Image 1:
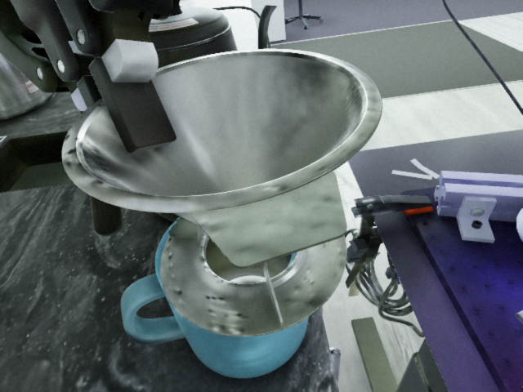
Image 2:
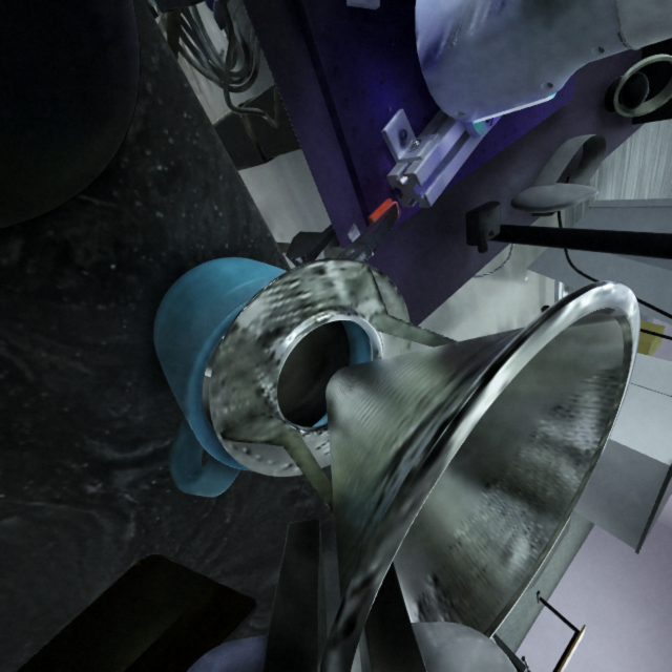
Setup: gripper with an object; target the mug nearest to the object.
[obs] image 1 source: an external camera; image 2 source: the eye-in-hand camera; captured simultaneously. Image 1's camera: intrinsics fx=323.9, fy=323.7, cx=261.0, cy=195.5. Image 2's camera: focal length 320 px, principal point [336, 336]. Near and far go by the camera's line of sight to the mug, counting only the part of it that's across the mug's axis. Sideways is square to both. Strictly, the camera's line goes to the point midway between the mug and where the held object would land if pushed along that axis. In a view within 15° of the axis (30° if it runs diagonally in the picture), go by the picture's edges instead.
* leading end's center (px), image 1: [252, 245]
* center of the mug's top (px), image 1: [228, 242]
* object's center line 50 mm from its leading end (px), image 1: [236, 171]
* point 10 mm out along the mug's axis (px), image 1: [224, 230]
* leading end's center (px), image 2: [328, 374]
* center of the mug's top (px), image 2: [295, 383]
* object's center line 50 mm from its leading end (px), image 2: [417, 441]
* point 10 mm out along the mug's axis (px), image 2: [308, 394]
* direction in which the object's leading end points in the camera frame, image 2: [-0.57, -0.32, 0.76]
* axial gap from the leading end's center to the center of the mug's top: 2 mm
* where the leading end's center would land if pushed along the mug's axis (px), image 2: [325, 372]
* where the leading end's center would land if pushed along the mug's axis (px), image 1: [252, 248]
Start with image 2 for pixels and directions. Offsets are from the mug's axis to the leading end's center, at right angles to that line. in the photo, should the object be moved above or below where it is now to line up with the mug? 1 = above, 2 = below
2
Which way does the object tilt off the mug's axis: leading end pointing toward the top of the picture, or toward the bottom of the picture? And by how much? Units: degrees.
up, 1 degree
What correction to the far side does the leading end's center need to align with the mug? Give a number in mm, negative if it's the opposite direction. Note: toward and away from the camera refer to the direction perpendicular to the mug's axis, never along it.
-9
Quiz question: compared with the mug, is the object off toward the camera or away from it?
Away from it
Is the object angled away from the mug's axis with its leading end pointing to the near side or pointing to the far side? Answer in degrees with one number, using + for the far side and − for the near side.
-1
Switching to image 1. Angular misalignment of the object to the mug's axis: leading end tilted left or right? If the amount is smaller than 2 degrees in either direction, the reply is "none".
none
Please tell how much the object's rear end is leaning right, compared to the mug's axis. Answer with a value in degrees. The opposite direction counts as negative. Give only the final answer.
-1
